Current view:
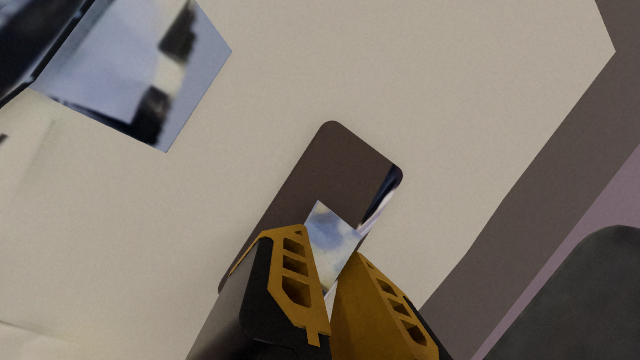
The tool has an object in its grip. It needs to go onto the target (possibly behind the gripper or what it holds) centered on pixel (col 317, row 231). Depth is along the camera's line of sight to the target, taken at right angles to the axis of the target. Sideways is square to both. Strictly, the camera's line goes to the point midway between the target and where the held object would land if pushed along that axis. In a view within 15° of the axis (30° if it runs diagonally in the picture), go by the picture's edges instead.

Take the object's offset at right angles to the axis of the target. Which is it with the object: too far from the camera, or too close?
Too far from the camera, 3.3 mm.
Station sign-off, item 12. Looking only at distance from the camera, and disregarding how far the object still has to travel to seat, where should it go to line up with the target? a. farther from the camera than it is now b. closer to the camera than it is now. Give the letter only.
b
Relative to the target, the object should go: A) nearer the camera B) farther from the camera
A
